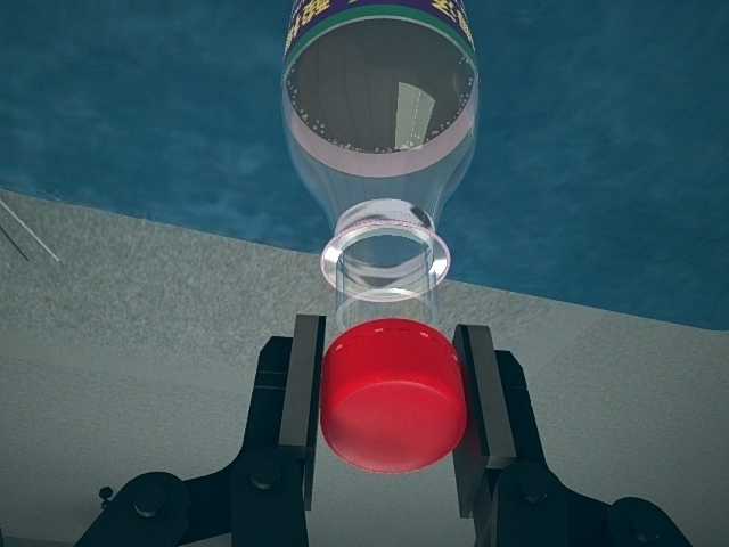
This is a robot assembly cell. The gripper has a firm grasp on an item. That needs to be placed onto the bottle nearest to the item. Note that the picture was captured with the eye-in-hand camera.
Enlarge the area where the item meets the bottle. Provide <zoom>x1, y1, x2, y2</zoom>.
<zoom>250, 190, 550, 490</zoom>
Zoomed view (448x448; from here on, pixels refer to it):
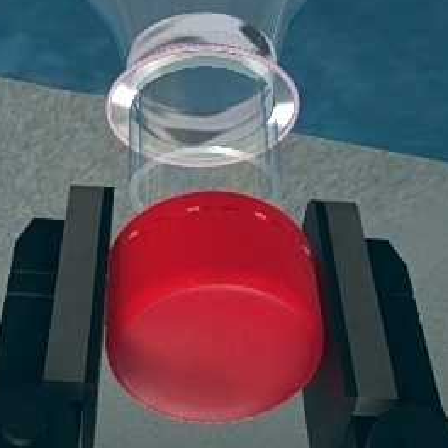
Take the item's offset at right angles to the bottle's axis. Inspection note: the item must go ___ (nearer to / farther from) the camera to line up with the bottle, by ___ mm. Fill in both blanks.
Farther from, 3.1 mm
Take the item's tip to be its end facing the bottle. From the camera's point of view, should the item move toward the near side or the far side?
Toward the far side.
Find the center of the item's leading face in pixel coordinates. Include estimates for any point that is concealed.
[209, 271]
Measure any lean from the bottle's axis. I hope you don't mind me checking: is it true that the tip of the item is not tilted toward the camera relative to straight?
Yes
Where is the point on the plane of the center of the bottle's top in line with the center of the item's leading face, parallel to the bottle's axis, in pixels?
[206, 181]
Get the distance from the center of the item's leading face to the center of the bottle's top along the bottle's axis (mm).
16.1 mm
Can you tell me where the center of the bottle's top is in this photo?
[205, 192]
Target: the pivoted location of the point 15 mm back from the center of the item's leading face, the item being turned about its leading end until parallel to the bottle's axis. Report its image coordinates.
[212, 366]
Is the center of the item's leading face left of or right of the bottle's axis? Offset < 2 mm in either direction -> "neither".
neither
